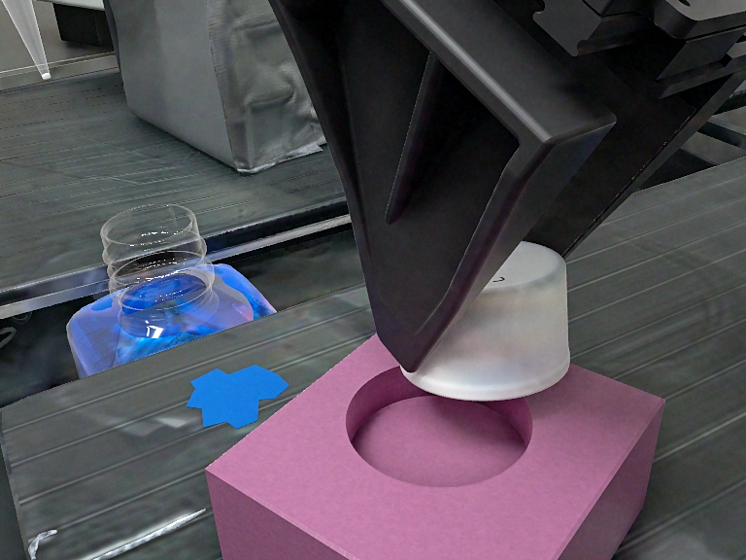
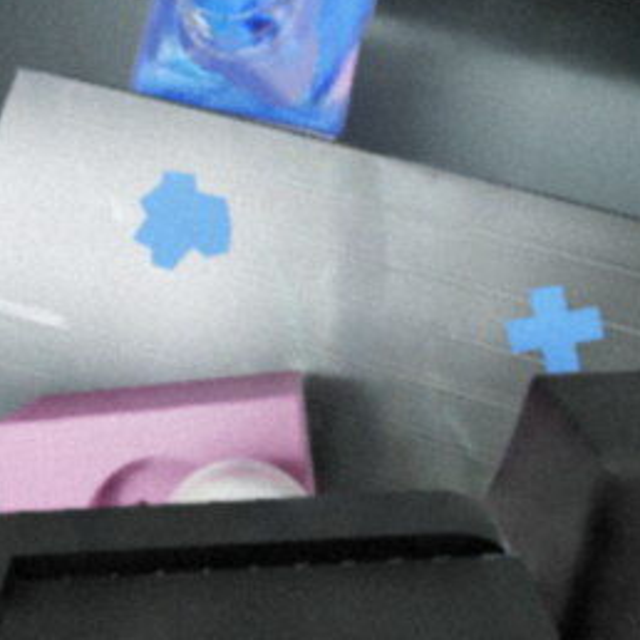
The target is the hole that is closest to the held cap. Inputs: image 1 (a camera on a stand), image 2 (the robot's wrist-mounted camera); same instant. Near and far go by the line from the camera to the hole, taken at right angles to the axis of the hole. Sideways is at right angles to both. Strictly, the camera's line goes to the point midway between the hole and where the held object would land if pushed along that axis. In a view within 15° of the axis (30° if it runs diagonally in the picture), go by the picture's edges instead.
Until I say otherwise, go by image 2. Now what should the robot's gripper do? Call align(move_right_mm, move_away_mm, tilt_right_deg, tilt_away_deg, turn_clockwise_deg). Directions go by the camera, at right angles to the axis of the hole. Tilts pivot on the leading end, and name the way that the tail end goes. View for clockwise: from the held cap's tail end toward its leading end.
align(-17.1, 8.0, -3, 12, 0)

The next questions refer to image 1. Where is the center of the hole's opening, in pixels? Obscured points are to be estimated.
[438, 417]

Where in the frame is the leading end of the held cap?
[483, 361]

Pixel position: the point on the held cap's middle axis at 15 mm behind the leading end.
[481, 303]

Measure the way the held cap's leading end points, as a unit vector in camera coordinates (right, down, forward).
[0.08, 0.94, 0.34]

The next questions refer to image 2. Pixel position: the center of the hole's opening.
[164, 546]

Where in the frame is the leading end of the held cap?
[239, 551]

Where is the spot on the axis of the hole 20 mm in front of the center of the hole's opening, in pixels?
[145, 586]

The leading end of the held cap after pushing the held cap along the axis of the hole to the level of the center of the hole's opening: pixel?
[241, 542]

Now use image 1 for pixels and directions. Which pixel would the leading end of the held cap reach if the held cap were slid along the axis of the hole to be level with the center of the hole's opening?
[482, 376]

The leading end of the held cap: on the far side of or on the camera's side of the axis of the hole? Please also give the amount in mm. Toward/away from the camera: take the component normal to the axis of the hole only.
Far side, 15.8 mm
